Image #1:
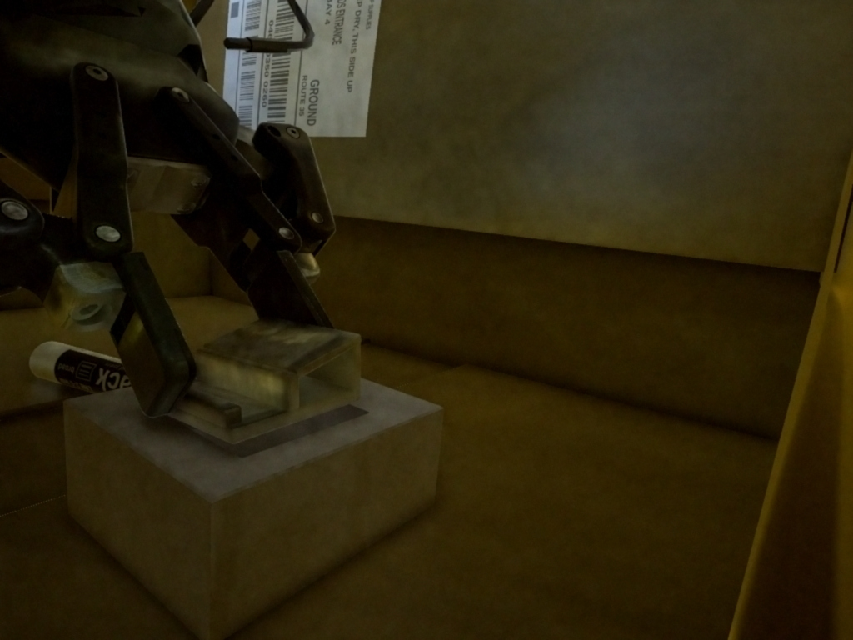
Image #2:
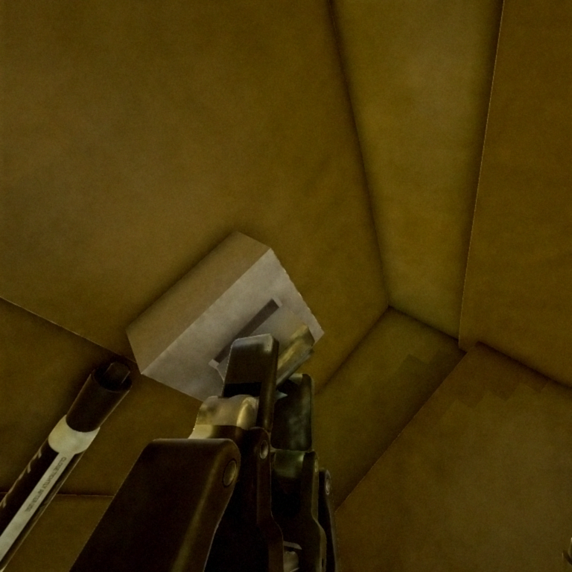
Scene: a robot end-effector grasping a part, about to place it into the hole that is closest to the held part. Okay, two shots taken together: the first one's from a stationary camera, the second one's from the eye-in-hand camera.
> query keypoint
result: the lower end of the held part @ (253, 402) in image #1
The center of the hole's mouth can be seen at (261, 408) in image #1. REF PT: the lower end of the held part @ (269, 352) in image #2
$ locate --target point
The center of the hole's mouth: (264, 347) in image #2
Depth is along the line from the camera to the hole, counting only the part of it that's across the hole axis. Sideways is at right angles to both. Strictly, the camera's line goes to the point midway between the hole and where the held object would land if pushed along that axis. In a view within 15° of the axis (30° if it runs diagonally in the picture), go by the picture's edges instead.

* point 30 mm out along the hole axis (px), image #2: (300, 384)

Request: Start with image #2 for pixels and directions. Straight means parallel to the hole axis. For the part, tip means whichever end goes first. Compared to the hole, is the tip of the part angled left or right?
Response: Right.

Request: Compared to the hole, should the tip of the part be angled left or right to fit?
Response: Left.
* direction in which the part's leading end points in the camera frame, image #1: [-0.02, 0.98, 0.18]
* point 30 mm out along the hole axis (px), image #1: (264, 305)

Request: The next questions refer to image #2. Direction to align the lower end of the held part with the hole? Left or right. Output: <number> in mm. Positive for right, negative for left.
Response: -0.2
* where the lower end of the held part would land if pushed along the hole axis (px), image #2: (266, 349)
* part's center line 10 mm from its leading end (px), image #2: (279, 364)
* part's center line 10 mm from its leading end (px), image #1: (252, 368)
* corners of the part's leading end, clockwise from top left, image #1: (140, 404), (268, 373), (361, 400), (232, 446)
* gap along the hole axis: 2.3 mm
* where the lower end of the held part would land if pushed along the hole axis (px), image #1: (253, 410)
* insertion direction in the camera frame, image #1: [-0.09, 0.97, 0.20]

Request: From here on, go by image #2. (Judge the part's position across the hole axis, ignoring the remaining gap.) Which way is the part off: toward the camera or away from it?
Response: Away from the camera, 2.7 mm.

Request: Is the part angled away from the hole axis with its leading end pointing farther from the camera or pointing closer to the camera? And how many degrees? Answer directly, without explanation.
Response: 1 deg closer

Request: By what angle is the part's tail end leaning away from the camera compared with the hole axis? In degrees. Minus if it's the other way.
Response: 1
